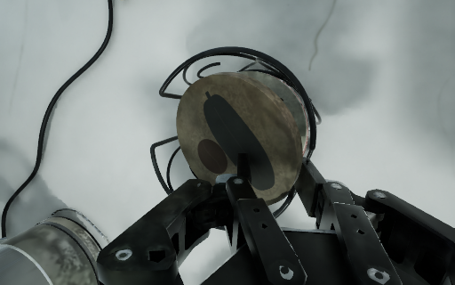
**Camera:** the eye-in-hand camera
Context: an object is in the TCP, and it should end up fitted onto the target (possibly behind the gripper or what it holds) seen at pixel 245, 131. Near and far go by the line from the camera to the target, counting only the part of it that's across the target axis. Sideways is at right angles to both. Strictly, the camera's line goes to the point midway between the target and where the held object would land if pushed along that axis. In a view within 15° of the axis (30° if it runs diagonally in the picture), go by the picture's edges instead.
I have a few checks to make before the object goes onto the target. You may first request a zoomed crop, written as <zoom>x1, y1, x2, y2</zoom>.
<zoom>160, 50, 380, 270</zoom>
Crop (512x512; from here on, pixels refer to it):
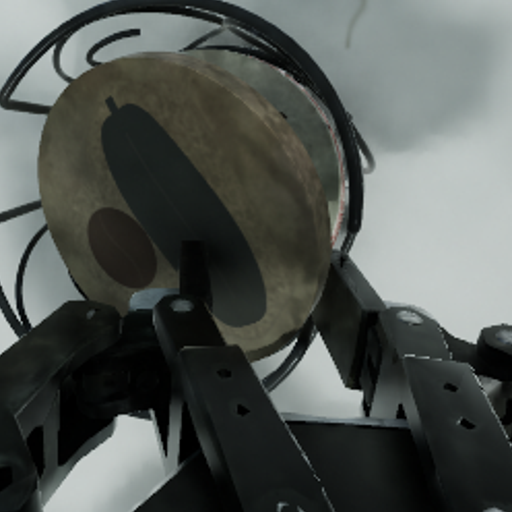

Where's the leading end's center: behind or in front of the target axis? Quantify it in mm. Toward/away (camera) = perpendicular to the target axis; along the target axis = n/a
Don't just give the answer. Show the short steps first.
Leading end at (175, 214), target at (198, 188)
Gap along the axis ≈ 35.5 mm
Pushed straight on, it lands at (204, 198)
Its miss has a component of 1.3 px toward the viewer
Scale that way ≈ 2.61 px/mm
Offset = 1.3 / 2.61 = 0.5 mm
So: 0.5 mm in front

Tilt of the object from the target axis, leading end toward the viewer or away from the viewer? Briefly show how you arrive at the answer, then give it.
Leading end at (175, 214)
10 mm back along its center line: (156, 228)
If it were straight, that would be at (164, 220)
The difference has a component of 11.3 px away from the viewer
At about 3.13 px/mm, that's 11.3 / 3.13 = 3.6 mm
Its back end leans asin(3.6 / 10) = 21° that way, so its leading end points toward the viewer
So: toward

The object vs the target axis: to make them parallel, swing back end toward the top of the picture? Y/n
yes

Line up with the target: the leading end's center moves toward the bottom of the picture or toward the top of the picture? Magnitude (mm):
4.2 mm up

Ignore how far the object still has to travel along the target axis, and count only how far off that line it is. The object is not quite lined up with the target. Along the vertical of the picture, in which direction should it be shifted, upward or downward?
Upward

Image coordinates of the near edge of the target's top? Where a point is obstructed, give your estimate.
(326, 124)

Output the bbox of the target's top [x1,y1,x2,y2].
[78, 50, 339, 319]

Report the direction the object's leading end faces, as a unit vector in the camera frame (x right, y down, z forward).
[0.56, -0.40, 0.72]
